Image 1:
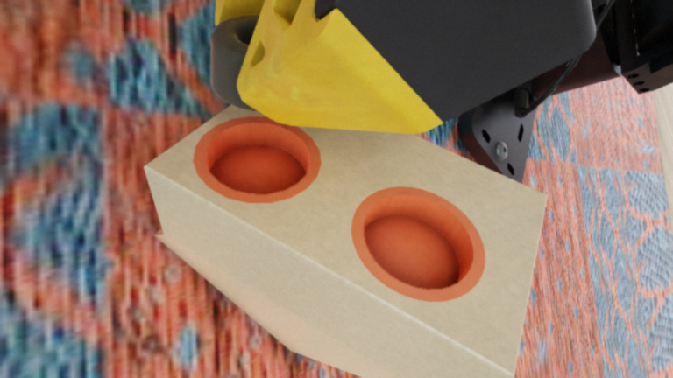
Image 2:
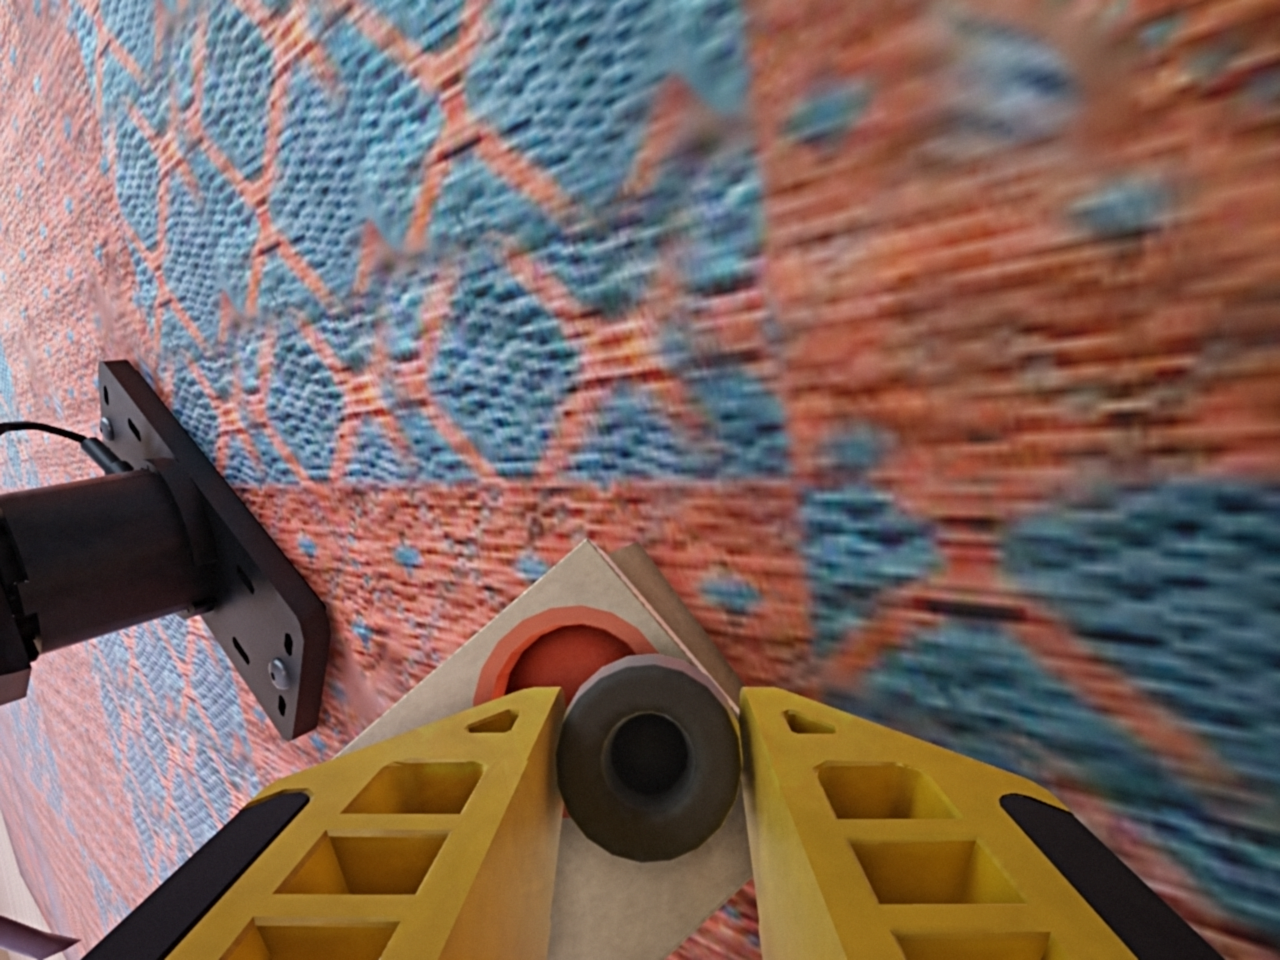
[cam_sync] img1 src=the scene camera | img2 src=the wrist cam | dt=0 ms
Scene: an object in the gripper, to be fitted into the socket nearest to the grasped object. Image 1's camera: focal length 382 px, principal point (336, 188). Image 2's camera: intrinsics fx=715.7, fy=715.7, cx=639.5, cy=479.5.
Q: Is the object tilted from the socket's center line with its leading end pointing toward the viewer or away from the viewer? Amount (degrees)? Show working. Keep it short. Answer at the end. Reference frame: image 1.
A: If it were straight, the object would be seen about 56° from end-on
It's seen about 58° from end-on
Its back end leans 58 - 56 = 2° away from the viewer, so its leading end points toward the viewer
So: 2° toward

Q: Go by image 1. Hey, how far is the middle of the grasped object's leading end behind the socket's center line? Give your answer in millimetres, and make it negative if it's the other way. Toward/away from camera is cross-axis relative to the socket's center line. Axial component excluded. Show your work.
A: Leading end at (262, 85), socket at (259, 155)
Gap along the axis ≈ 12.3 mm
Pushed straight in, it lands at (261, 122)
Its miss has a component of 32.9 px away from the viewer
Scale that way ≈ 2.41 px/mm
Offset = 32.9 / 2.41 = 13.7 mm
So: 13.7
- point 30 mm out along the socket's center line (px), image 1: (260, 48)
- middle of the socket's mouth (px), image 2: (572, 708)
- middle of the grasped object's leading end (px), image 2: (650, 746)
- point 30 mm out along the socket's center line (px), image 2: (532, 736)
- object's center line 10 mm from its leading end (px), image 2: (648, 757)
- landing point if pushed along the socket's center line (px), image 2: (654, 734)

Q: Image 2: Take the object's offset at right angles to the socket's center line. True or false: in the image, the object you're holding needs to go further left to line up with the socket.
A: True

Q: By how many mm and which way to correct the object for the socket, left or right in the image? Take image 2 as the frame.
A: 13.1 mm left
